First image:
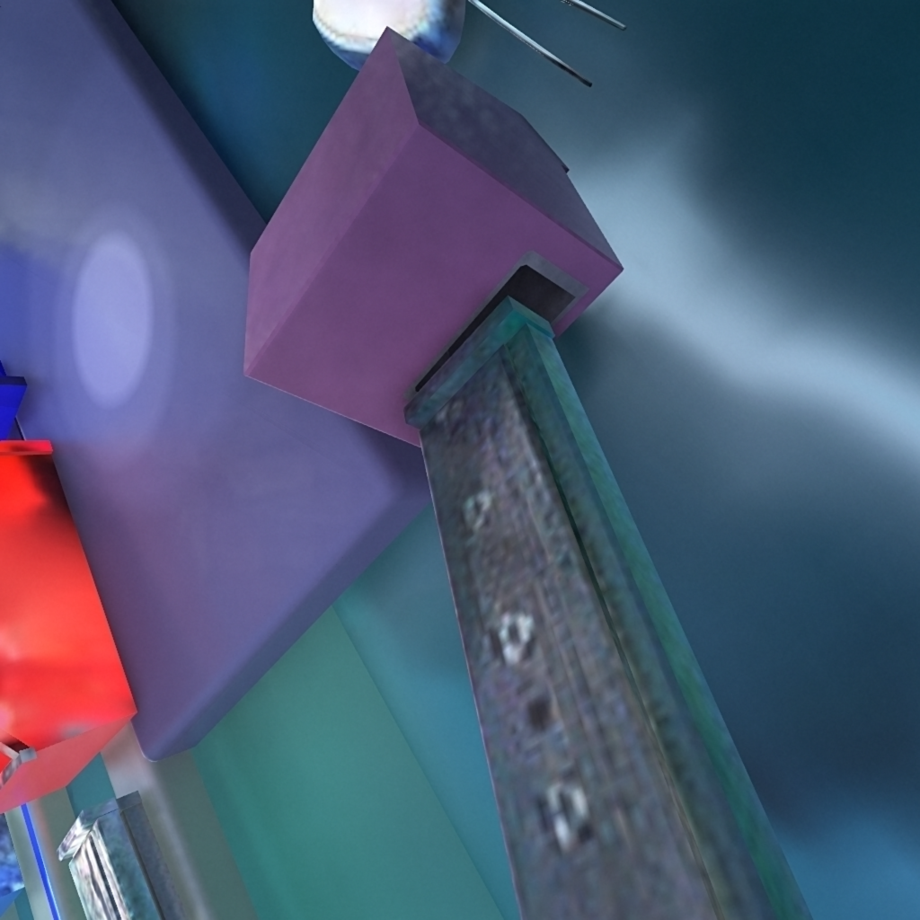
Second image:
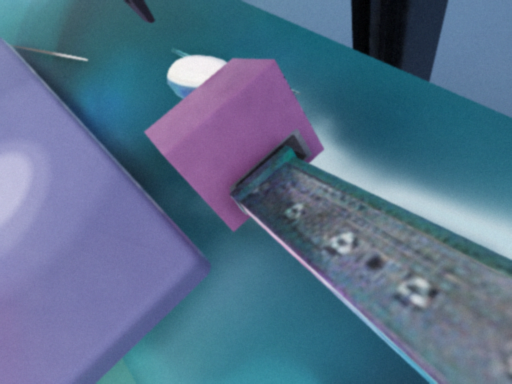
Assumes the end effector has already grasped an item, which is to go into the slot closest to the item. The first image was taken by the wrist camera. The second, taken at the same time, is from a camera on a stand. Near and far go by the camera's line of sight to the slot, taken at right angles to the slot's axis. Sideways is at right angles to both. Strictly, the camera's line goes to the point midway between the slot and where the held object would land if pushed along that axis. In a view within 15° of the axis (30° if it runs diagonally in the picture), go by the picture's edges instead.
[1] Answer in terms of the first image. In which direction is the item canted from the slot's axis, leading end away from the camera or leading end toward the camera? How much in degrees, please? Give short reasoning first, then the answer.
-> If it were straight, the item would be seen about 41° from end-on
It's seen about 41° from end-on
Its rear end leans 41 - 41 = 0°
Final answer: 0°
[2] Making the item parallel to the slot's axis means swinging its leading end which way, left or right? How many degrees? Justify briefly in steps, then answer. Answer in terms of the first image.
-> Leading end at [472, 366]
50 mm back along its center line: [523, 529]
If it were straight, that would be at [519, 529]
The difference has a component of 3.9 px right
At about 5.14 px/mm, that's 3.9 / 5.14 = 0.8 mm
Its rear end leans asin(0.8 / 50) = 1° that way, so its leading end points left
Final answer: right, 1°
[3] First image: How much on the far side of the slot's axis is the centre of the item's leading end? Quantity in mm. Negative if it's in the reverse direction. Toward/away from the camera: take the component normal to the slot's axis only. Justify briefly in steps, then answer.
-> The first image: leading end at [472, 366], slot at [491, 345]
The second image: leading end at [263, 177], slot at [272, 170]
Let g be the gap along the axis, d the offset away from the first image's camera, and s the offset to the right in the first image
s ≈ -5.9 mm
In the first image it looks 3.3 mm out along the axis: 0.64 g + 0.77 d + 0.02 s = 3.3
In the second image it looks 5.7 mm across the axis (down is positive): 0.84 d - 0.54 s = 5.7
Solving: g = 1.7 mm, d = 3.0 mm
Final answer: 3.0
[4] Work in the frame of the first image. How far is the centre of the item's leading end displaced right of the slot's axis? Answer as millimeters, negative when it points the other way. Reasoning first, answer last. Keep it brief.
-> Leading end at [472, 366], slot at [491, 345]
Gap along the axis ≈ 1.7 mm
Pushed straight in, it lands at [470, 361]
Its miss has a component of 24.2 px left
Scale that way ≈ 4.13 px/mm
Offset = 24.2 / 4.13 = 5.9 mm
Final answer: -5.9
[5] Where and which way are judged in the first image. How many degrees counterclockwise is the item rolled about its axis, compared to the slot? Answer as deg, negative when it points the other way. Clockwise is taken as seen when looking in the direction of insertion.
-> -2
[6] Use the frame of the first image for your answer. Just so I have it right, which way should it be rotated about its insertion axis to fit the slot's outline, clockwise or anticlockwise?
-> Anticlockwise
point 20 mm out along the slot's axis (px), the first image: [509, 400]
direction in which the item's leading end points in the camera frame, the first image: [-0.19, -0.73, 0.66]
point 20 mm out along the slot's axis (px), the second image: [291, 182]
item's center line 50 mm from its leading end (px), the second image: [321, 216]
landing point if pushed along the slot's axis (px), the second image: [262, 176]
